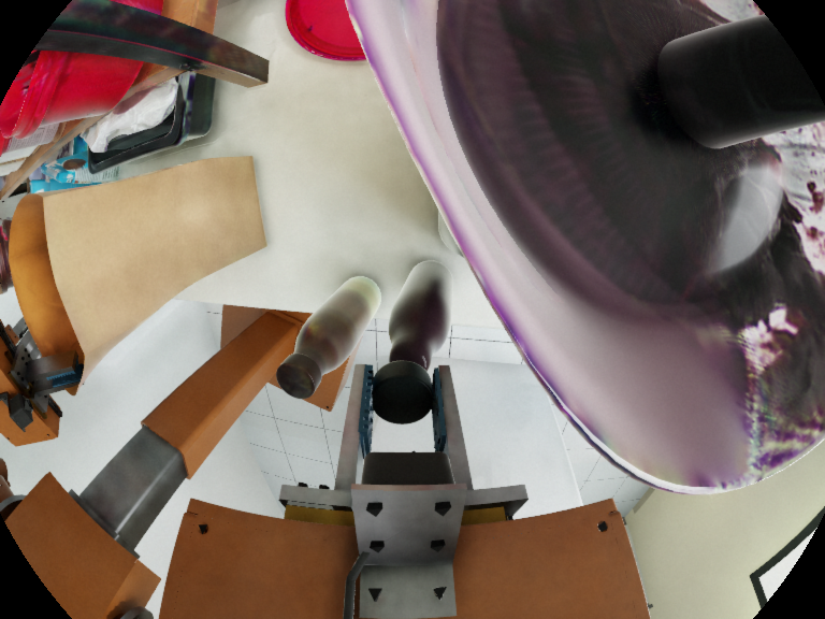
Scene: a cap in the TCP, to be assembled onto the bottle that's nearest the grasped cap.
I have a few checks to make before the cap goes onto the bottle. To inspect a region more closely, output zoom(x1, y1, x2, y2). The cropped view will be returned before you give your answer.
zoom(350, 310, 480, 440)
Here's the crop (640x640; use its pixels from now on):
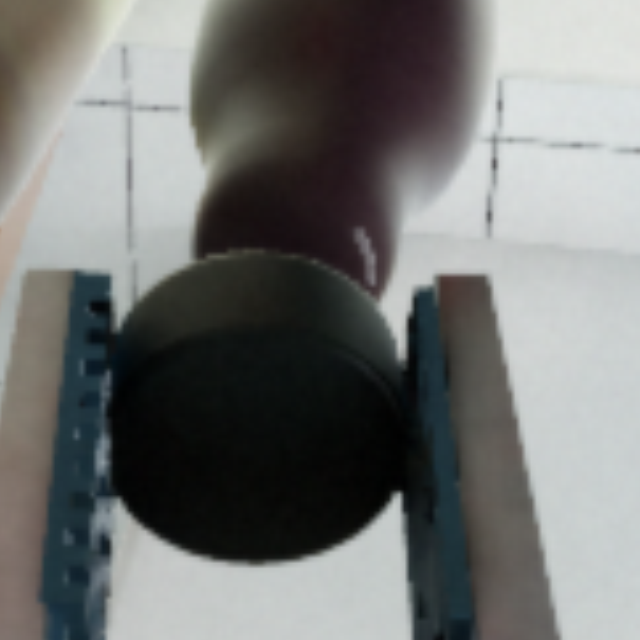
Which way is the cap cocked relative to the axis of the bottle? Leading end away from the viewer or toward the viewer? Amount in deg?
3° away
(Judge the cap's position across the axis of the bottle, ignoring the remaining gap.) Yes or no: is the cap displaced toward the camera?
Yes
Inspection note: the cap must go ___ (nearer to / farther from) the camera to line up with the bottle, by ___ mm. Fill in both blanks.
Farther from, 6.5 mm
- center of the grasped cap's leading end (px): (255, 371)
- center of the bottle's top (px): (285, 281)
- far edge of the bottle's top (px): (267, 346)
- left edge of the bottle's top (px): (203, 258)
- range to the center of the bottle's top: 19.7 cm
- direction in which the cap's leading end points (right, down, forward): [-0.04, -0.38, 0.92]
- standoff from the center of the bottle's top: 27.9 mm
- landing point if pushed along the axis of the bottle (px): (291, 237)
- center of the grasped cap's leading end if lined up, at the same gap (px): (248, 416)
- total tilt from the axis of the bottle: 10°
